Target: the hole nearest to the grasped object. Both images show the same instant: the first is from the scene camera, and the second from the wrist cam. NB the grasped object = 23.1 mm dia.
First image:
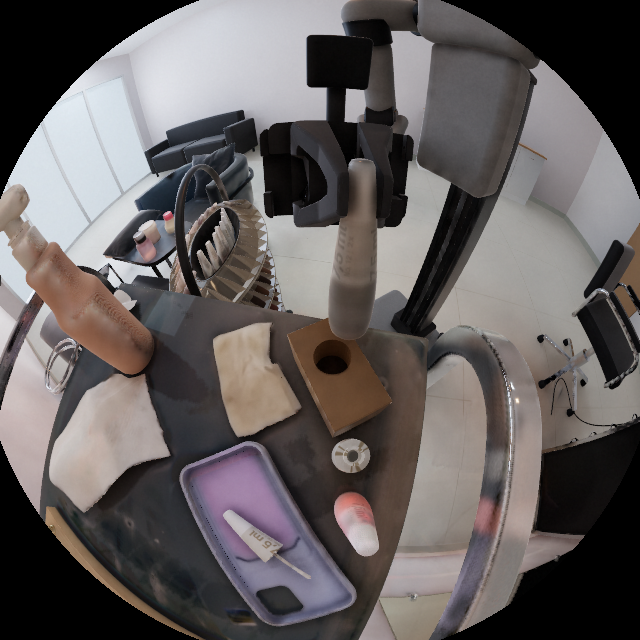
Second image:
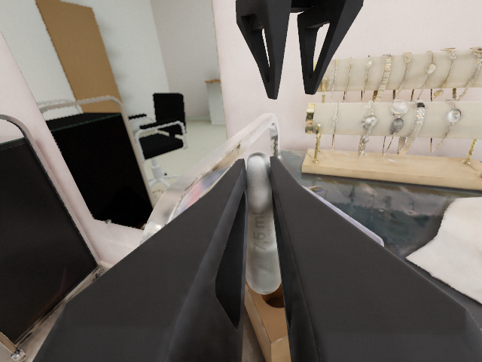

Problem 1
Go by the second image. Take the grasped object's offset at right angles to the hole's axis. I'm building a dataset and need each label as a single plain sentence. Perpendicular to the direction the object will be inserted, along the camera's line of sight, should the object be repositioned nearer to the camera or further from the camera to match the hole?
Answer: It should be repositioned further from the camera.

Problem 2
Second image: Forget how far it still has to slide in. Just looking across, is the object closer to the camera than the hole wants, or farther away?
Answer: closer

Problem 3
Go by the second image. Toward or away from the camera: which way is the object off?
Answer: Toward the camera

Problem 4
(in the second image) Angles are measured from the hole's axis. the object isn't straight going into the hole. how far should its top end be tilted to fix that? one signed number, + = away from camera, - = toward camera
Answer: +7°

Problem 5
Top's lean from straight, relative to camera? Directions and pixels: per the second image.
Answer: 7° toward the camera.

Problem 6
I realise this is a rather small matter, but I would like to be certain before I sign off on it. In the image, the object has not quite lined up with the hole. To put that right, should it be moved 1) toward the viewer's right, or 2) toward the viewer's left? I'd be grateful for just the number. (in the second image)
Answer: 1

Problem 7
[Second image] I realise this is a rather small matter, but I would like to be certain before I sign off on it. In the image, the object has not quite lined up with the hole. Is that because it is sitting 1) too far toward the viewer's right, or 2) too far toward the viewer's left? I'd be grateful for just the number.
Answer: 2
